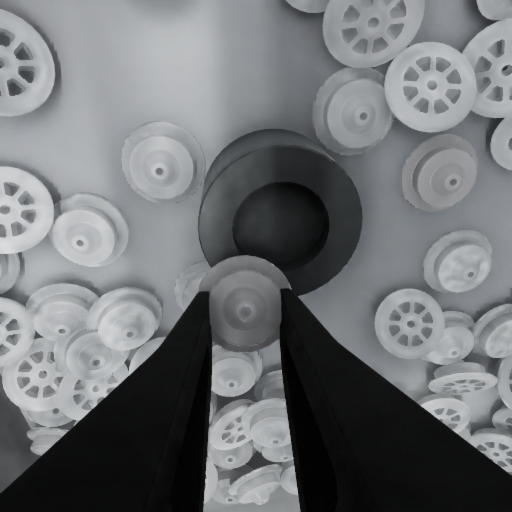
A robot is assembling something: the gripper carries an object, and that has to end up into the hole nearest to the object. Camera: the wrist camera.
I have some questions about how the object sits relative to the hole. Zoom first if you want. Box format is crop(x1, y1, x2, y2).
crop(100, 130, 380, 410)
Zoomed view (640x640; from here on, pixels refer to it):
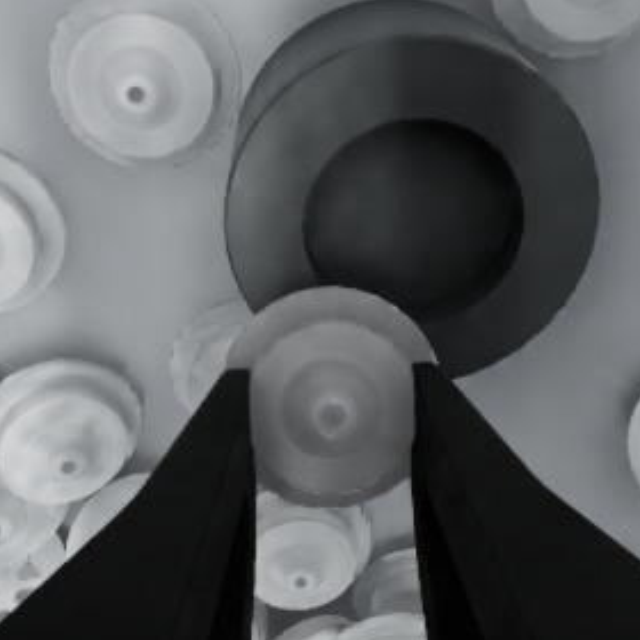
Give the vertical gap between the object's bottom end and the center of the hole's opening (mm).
12.8 mm
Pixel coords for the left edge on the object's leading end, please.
[220, 418]
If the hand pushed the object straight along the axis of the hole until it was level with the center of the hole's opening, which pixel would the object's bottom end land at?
[326, 347]
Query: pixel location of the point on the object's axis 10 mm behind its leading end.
[333, 412]
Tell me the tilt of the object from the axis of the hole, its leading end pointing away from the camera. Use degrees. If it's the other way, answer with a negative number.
21.8
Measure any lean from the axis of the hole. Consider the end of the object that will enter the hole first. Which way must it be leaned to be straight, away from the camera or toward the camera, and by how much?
Toward the camera, 21.8°
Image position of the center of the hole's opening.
[414, 227]
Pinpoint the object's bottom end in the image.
[330, 396]
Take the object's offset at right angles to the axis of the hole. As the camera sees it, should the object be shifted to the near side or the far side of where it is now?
the near side
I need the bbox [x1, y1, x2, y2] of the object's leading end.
[218, 285, 441, 506]
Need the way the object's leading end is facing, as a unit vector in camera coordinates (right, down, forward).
[-0.05, -0.07, 1.00]
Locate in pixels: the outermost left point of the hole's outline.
[304, 247]
